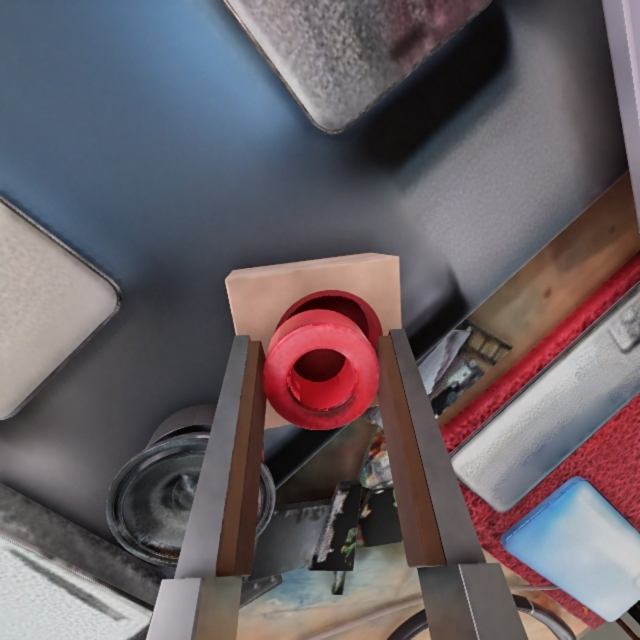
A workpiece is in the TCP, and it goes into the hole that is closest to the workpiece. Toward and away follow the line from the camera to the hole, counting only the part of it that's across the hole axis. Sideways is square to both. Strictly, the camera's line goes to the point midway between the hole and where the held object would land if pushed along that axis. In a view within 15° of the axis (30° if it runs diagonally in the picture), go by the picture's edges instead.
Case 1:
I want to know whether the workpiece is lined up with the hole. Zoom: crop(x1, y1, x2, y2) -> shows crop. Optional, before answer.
crop(180, 180, 440, 440)
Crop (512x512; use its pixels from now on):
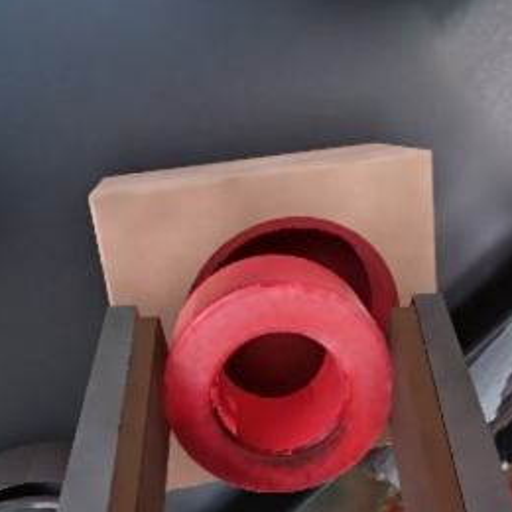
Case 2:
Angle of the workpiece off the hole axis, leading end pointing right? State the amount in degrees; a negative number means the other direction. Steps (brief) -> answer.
Leading end at [272, 349]
10 mm back along its center line: [277, 376]
If it were straight, that would be at [285, 376]
The difference has a component of 7.3 px left
At about 7.14 px/mm, that's 7.3 / 7.14 = 1.0 mm
Its rear end leans asin(1.0 / 10) = 6° that way, so its leading end points right
Answer: 6
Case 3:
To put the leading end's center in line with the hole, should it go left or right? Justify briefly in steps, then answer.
Leading end at [272, 349], hole at [294, 326]
Gap along the axis ≈ 7.0 mm
Pushed straight in, it lands at [265, 333]
Its miss has a component of 28.8 px left
Scale that way ≈ 5.94 px/mm
Offset = 28.8 / 5.94 = 4.8 mm
Answer: Right
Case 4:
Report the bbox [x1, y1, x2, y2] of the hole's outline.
[193, 227, 389, 417]
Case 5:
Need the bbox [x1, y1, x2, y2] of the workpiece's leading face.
[173, 253, 369, 436]
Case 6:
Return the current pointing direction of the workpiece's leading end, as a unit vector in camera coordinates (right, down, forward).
[-0.07, -0.27, 0.96]
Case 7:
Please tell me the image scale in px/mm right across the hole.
5.9
